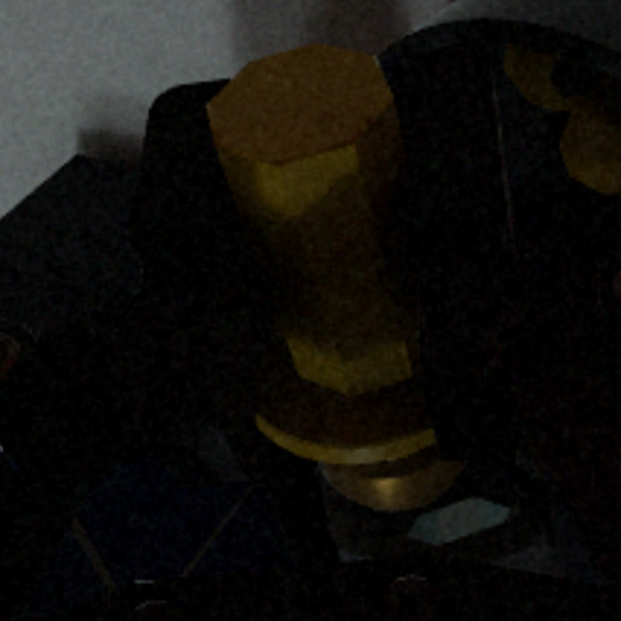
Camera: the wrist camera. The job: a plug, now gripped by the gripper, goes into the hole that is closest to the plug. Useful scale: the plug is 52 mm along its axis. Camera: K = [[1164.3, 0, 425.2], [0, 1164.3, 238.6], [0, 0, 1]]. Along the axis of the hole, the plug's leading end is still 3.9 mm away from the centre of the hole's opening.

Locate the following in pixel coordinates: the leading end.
(401, 456)
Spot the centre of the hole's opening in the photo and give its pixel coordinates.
(443, 465)
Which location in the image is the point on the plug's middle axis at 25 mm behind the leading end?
(359, 312)
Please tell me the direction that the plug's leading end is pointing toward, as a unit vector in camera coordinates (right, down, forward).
[0.15, 0.70, 0.70]
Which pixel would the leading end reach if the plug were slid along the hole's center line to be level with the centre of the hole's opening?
(407, 477)
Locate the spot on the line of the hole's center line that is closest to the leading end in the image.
(438, 443)
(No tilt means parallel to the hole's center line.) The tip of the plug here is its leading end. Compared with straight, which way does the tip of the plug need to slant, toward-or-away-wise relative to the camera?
Toward the camera
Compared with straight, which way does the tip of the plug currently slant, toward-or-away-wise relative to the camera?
Away from the camera
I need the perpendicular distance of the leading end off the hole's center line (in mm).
4.4
